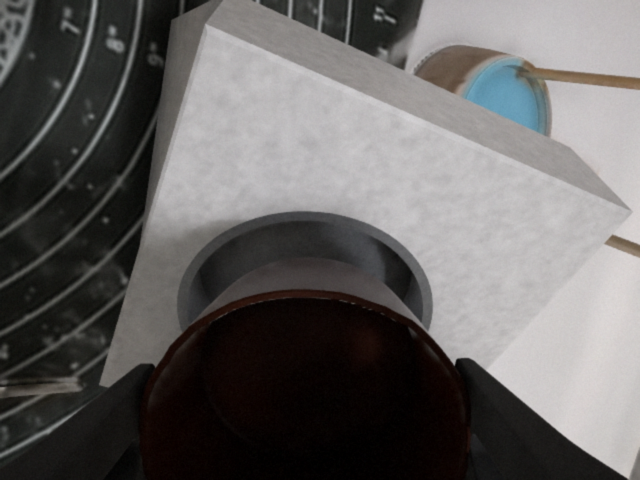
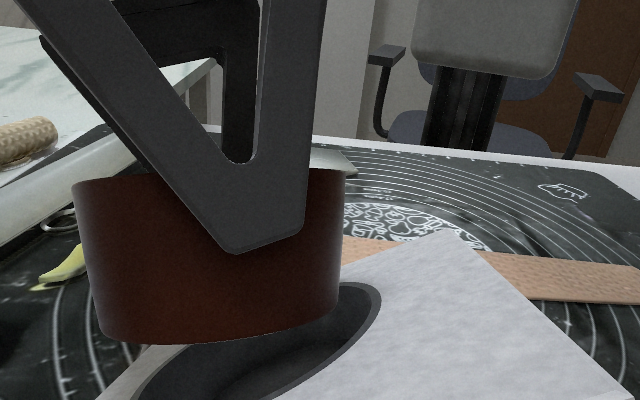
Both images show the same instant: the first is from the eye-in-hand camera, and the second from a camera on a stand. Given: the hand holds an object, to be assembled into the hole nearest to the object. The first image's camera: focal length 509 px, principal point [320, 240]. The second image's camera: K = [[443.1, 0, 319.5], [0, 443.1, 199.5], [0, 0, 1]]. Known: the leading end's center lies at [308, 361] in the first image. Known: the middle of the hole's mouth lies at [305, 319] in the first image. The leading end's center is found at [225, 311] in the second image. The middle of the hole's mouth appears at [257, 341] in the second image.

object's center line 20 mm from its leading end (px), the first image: [307, 409]
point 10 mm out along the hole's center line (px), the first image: [304, 347]
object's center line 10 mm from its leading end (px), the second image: [223, 270]
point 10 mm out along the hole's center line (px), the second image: [242, 305]
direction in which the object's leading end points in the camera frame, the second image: [0.07, 1.00, -0.02]
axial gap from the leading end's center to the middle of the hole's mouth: 10.8 mm
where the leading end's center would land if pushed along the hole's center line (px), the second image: [242, 350]
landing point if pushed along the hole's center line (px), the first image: [309, 330]

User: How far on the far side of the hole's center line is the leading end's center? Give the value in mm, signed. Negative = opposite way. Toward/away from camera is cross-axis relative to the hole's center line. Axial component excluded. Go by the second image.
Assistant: -1.0

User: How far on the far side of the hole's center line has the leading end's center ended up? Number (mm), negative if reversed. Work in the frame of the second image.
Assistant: -1.0

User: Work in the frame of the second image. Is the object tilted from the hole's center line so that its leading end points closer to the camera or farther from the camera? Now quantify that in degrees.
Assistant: 1 degree closer

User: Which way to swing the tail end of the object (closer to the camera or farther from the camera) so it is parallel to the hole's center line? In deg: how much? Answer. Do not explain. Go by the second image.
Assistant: 1 degree closer

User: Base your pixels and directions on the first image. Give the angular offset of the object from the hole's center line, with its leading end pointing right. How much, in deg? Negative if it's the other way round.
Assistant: +1
